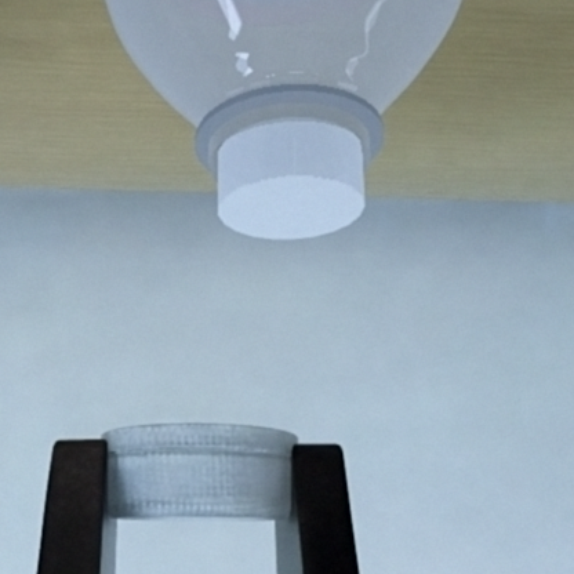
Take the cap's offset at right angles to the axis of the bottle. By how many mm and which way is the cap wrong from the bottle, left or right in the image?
14.0 mm left
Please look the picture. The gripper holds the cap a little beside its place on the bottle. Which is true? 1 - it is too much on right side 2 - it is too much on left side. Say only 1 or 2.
2
